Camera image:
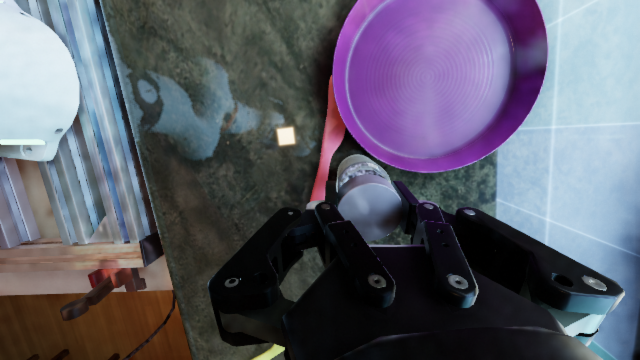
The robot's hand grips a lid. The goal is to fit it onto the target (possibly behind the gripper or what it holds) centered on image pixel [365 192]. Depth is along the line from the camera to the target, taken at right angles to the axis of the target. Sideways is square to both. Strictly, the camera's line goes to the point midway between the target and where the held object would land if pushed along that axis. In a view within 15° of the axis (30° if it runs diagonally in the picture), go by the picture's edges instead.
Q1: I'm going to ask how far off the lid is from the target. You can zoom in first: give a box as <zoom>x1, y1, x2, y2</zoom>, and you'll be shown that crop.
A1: <zoom>310, 140, 420, 250</zoom>
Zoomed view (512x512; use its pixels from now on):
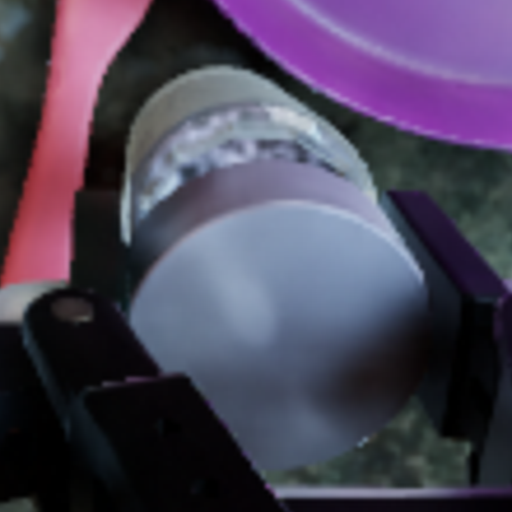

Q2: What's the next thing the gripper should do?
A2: Swing the lid's back end 14 degrees nearer to the camera, pivoting on its leading end. Move the lid 2.3 mm to the right and 4.9 mm nearer to the camera. Then push it straight on.
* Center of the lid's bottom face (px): (258, 292)
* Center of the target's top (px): (256, 246)
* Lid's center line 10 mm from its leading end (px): (270, 327)
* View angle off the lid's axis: 31 degrees
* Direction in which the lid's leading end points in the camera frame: [0.01, -0.40, 0.92]
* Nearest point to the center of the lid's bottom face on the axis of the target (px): (260, 256)
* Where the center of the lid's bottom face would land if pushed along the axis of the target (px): (253, 280)
